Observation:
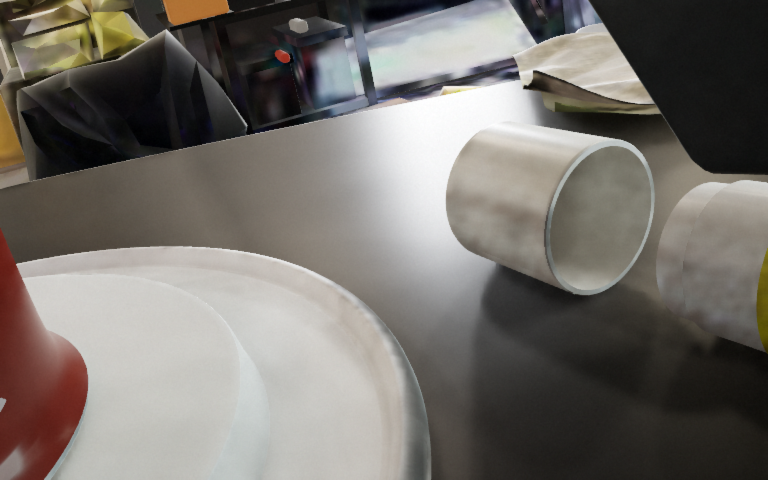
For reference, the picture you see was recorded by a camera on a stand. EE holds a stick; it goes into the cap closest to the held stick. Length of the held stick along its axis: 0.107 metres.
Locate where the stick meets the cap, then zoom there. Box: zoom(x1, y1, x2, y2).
zoom(458, 50, 768, 360)
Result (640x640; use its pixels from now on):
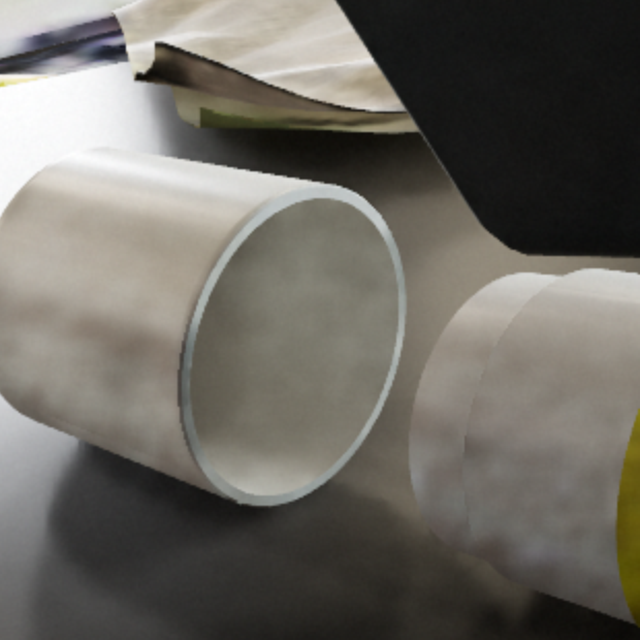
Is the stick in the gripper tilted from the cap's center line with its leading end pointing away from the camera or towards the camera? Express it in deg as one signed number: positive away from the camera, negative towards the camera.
3
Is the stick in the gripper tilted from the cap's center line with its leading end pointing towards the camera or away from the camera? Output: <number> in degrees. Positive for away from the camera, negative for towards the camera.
3
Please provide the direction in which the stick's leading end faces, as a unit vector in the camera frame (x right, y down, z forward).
[-0.53, -0.19, 0.83]
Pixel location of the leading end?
(500, 414)
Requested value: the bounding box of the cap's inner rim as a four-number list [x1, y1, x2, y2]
[189, 198, 398, 495]
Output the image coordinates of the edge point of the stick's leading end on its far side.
(581, 437)
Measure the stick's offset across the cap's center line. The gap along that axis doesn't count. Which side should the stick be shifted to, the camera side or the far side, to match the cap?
The camera side, 2.6 mm.
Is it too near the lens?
No
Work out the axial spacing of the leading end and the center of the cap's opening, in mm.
19.8 mm
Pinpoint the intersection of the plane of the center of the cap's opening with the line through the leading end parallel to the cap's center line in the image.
(314, 360)
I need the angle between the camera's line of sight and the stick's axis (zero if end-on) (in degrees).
55°
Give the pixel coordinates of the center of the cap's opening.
(299, 349)
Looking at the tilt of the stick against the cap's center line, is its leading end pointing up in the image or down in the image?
Down
